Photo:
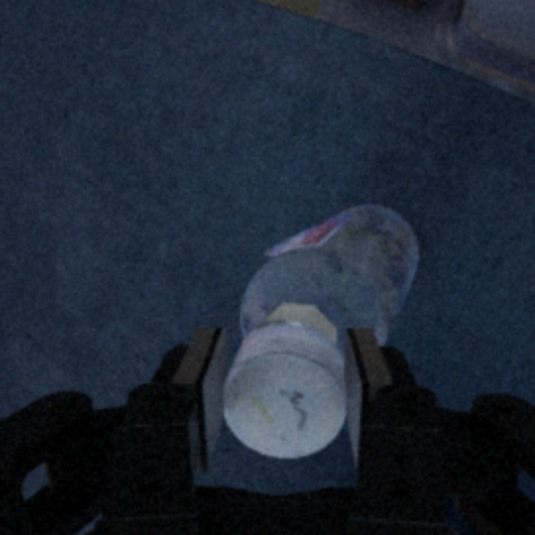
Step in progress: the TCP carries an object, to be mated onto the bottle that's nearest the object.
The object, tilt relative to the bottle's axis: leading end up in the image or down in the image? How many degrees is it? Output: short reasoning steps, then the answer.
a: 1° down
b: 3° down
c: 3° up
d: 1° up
Leading end at (290, 372)
20 mm back along its center line: (283, 406)
If it were straight, that would be at (268, 401)
The difference has a component of 4.0 px down in the image
At about 3.36 px/mm, that's 4.0 / 3.36 = 1.2 mm
Its tail end leans asin(1.2 / 20) = 3° that way, so its leading end points up in the image
=> c
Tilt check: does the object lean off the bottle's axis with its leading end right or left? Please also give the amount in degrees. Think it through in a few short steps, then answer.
Leading end at (290, 372)
20 mm back along its center line: (283, 406)
If it were straight, that would be at (268, 401)
The difference has a component of 15.1 px right
At about 3.65 px/mm, that's 15.1 / 3.65 = 4.1 mm
Its tail end leans asin(4.1 / 20) = 12° that way, so its leading end points left
=> left, 12°
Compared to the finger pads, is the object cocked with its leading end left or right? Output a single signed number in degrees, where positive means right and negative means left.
5
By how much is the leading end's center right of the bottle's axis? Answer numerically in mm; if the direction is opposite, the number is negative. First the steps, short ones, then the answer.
Leading end at (290, 372), bottle at (281, 361)
Gap along the axis ≈ 5.5 mm
Pushed straight on, it lands at (295, 365)
Its miss has a component of 14.1 px right
Scale that way ≈ 3.18 px/mm
Offset = 14.1 / 3.18 = 4.4 mm
=> 4.4
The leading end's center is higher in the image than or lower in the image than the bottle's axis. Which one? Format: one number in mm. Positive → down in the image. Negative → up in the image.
0.7
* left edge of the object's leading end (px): (235, 370)
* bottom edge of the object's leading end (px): (290, 419)
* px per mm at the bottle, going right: 3.2
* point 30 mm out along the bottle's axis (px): (246, 403)
